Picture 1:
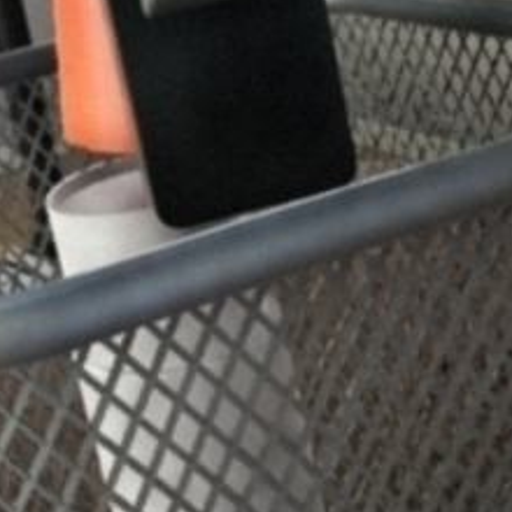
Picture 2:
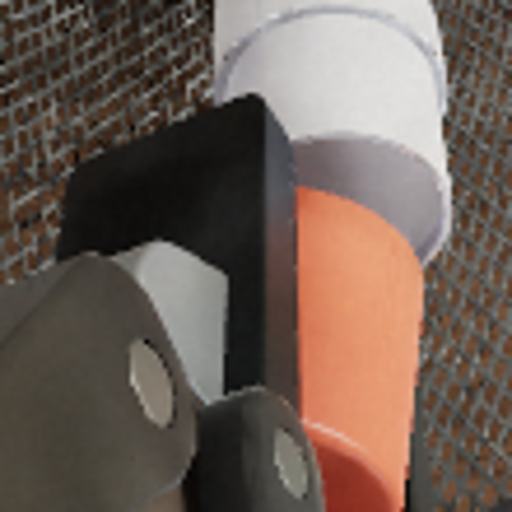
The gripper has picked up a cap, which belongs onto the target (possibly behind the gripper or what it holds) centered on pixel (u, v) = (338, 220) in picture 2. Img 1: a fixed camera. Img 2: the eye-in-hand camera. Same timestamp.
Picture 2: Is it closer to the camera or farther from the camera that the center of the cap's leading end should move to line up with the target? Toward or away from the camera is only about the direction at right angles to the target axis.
Closer
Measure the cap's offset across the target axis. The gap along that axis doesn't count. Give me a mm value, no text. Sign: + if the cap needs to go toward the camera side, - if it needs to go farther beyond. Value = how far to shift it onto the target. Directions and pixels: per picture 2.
3
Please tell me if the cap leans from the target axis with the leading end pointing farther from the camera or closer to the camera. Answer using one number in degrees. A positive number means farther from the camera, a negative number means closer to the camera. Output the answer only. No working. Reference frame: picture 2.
-4
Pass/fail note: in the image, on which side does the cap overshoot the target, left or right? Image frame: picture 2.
Left
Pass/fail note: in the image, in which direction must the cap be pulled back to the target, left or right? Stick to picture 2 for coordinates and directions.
Right
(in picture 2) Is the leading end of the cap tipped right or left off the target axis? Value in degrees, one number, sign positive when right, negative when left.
8
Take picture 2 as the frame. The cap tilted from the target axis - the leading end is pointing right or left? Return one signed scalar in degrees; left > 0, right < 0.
-8
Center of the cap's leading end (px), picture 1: (175, 127)
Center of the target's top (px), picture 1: (138, 179)
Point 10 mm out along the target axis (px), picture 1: (119, 100)
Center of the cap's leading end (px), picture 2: (288, 276)
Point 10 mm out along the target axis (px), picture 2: (342, 293)
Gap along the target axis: 5 mm
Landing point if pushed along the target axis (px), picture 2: (288, 241)
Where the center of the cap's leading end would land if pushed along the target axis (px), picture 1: (184, 166)
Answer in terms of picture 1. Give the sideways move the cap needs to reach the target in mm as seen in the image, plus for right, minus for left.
-6 mm
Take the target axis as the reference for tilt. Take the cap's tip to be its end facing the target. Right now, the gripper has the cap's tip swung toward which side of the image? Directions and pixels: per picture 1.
Left
